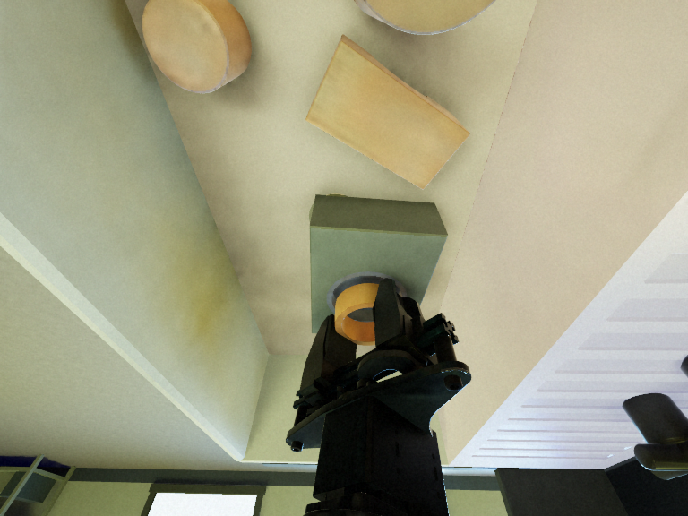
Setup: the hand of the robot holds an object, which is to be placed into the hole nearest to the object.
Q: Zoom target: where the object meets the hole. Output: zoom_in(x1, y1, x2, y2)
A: zoom_in(310, 230, 450, 370)
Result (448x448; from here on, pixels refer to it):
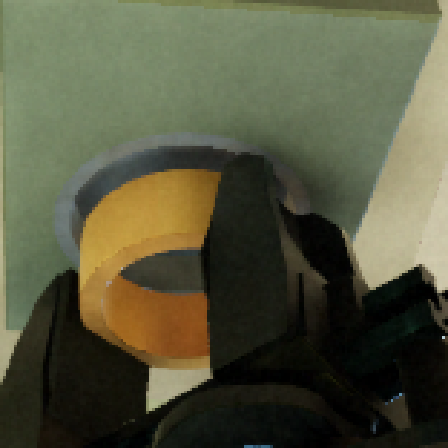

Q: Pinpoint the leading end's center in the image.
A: (183, 242)

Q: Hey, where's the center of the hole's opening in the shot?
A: (181, 224)

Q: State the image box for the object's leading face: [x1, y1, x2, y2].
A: [81, 169, 286, 306]

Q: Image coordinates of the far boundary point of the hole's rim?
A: (184, 291)

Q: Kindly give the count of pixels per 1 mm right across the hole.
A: 5.0

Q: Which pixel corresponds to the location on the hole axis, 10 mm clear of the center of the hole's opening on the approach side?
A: (183, 265)

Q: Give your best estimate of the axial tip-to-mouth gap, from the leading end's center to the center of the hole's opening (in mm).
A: 3 mm

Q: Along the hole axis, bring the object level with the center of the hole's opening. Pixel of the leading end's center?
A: (183, 232)

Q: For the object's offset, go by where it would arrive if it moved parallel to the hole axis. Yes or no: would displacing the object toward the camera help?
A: Yes

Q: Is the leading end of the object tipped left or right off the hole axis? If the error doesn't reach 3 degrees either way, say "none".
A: none

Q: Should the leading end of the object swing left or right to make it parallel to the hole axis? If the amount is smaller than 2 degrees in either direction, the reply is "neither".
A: neither
